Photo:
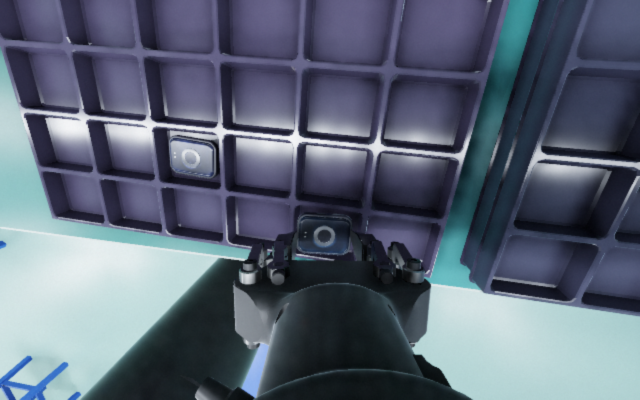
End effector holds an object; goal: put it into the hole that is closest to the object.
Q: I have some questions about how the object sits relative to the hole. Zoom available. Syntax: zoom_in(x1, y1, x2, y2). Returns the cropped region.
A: zoom_in(270, 160, 420, 310)
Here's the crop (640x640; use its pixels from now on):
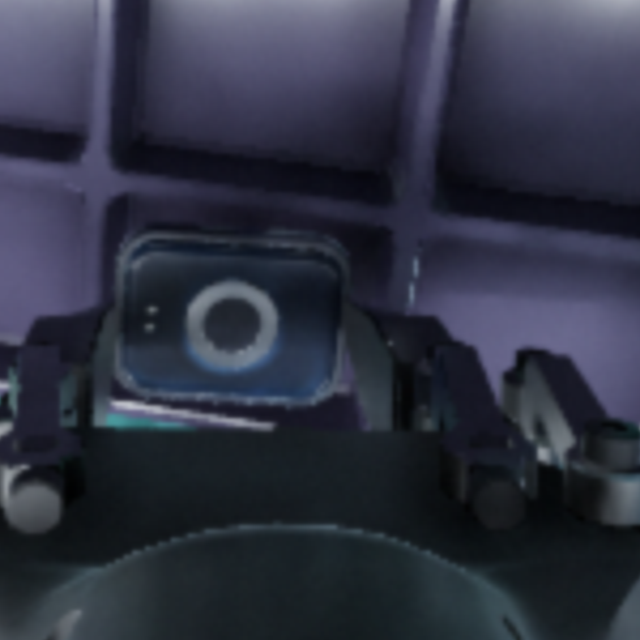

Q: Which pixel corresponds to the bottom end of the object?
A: [230, 308]

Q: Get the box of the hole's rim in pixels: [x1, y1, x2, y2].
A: [91, 188, 401, 443]

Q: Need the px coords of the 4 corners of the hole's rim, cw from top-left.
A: [103, 188], [401, 228], [366, 443], [91, 400]

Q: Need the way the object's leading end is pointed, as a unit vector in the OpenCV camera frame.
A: [-0.02, -0.22, 0.98]

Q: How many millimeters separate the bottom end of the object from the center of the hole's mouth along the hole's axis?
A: 9.7 mm

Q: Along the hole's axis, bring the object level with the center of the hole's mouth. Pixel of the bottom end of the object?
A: [235, 289]

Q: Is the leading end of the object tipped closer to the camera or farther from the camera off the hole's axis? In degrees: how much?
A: 8° farther

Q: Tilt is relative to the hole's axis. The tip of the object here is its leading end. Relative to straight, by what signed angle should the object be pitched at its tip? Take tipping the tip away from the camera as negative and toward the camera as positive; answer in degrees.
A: +8°

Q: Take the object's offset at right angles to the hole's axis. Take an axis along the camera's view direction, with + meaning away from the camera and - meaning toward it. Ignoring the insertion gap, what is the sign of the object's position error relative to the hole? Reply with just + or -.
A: -

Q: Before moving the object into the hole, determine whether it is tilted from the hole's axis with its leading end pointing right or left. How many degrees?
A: 8° left

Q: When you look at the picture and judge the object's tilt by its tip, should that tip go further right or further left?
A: The tip should go further right.
